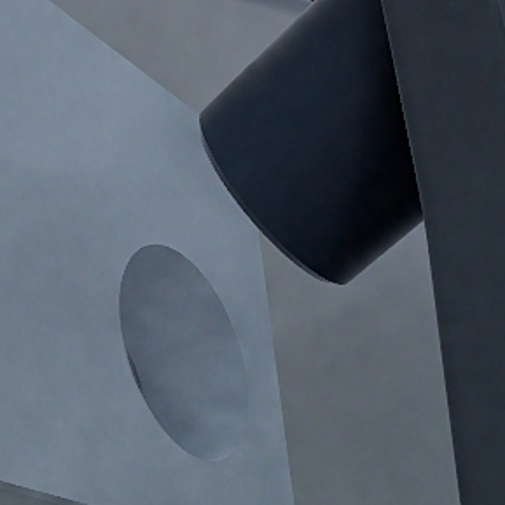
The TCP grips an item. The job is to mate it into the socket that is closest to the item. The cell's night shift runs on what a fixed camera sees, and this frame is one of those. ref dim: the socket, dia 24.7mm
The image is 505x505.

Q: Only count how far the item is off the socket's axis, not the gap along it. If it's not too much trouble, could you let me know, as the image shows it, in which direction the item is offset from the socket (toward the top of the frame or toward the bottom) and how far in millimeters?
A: Toward the top of the frame, 11.7 mm
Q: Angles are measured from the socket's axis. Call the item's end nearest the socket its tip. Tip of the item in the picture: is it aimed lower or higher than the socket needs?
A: lower
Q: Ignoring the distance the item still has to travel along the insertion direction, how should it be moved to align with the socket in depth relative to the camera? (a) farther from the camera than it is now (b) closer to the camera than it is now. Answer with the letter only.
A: b
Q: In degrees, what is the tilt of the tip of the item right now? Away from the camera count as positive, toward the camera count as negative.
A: -7°
